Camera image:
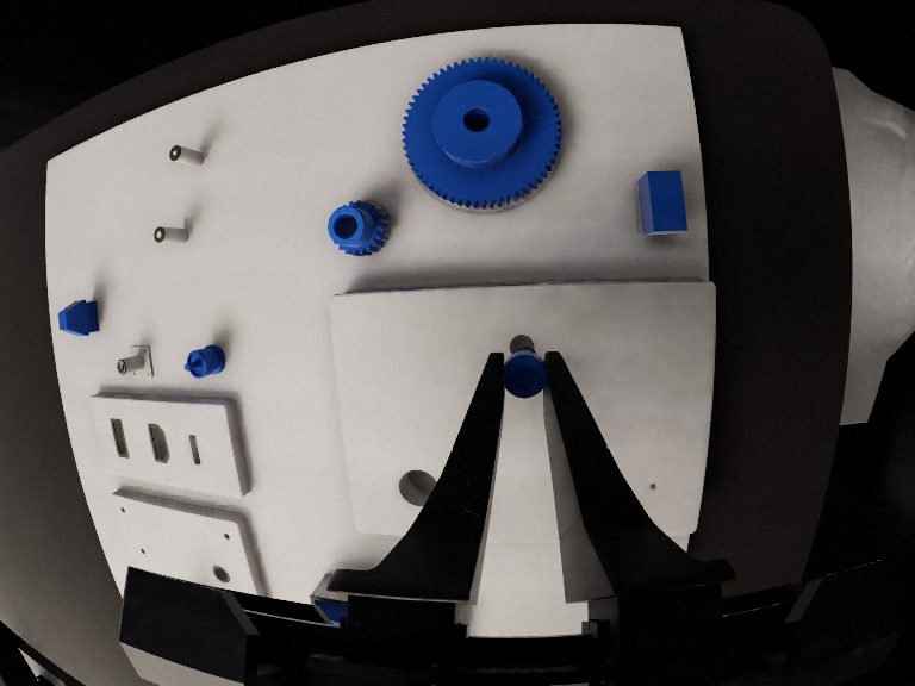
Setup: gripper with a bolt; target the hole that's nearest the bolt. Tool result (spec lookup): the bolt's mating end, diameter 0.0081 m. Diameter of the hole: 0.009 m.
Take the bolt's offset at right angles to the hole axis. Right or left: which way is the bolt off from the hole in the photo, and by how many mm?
Right, 2 mm
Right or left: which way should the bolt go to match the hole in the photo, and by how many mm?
Left, 2 mm
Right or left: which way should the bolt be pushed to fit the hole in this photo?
It should be pushed to the left.
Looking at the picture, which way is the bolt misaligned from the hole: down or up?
Down
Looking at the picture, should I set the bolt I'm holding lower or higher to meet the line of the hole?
higher
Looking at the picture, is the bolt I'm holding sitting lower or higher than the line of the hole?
lower
